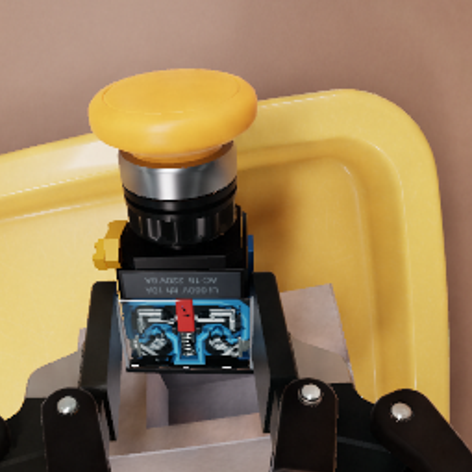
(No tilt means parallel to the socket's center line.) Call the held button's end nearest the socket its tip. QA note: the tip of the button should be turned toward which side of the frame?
Right
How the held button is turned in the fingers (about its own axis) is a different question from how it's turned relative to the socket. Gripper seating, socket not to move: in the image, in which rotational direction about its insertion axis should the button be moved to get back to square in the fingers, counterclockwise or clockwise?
Counterclockwise
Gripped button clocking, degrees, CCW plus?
-6.5°
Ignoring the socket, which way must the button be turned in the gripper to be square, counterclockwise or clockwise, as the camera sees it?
It must be turned counterclockwise in the gripper.
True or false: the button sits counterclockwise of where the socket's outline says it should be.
False.
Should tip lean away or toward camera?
away
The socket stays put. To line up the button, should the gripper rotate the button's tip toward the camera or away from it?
Rotate the tip 8.1° away from the camera.
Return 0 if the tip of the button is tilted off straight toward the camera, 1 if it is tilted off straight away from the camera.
0
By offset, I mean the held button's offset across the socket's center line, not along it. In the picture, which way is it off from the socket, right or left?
right
